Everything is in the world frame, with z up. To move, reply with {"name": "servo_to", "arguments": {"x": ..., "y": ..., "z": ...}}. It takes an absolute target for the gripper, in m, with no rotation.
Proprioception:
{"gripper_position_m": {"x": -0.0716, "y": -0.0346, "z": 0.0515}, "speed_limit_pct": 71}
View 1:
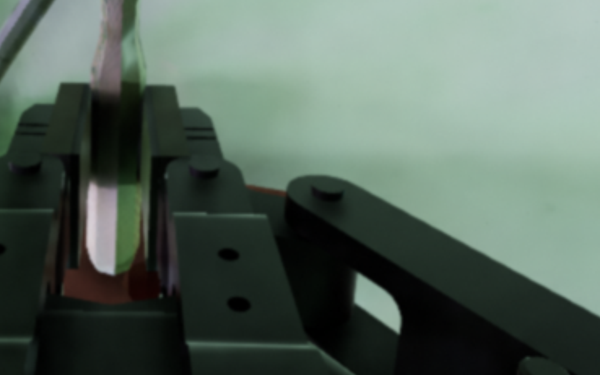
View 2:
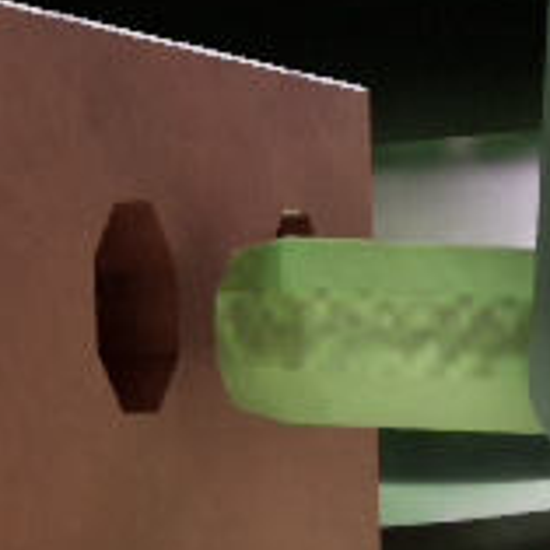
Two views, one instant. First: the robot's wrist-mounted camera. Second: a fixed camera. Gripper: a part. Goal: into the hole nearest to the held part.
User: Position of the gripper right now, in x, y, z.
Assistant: {"x": -0.0716, "y": -0.0346, "z": 0.0515}
